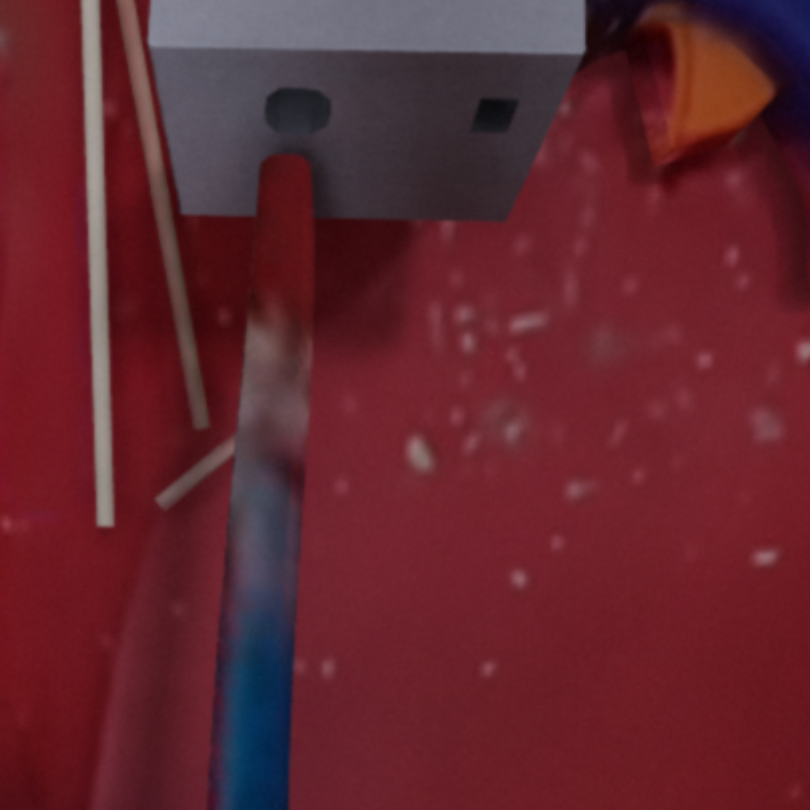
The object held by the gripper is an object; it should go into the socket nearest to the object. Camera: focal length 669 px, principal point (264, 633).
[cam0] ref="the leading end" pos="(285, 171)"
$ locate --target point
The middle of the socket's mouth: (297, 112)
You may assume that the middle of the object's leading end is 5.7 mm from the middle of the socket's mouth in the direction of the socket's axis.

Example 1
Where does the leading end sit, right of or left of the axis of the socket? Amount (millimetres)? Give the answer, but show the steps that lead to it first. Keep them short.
Leading end at (285, 171), socket at (297, 112)
Gap along the axis ≈ 5.7 mm
Pushed straight in, it lands at (286, 144)
Its miss has a component of 10.3 px left
Scale that way ≈ 5.5 px/mm
Offset = 10.3 / 5.5 = 1.9 mm
Final answer: left, 1.9 mm

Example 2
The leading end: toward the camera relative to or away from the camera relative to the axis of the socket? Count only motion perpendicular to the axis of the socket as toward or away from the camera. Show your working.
Leading end at (285, 171), socket at (297, 112)
Gap along the axis ≈ 5.7 mm
Pushed straight in, it lands at (286, 144)
Its miss has a component of 31.7 px away from the camera
Scale that way ≈ 4.79 px/mm
Offset = 31.7 / 4.79 = 6.6 mm
Final answer: away

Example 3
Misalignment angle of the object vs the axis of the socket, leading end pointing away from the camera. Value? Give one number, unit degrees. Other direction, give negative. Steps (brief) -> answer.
If it were straight, the object would be seen about 48° from end-on
It's seen about 48° from end-on
Its back end leans 48 - 48 = 0°
Final answer: 0

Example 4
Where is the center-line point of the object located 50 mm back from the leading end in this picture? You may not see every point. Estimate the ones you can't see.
(274, 428)

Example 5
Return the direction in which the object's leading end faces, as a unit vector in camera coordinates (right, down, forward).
[0.04, -0.99, 0.13]

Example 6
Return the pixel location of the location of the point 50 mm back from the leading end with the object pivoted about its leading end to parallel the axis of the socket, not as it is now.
(275, 428)
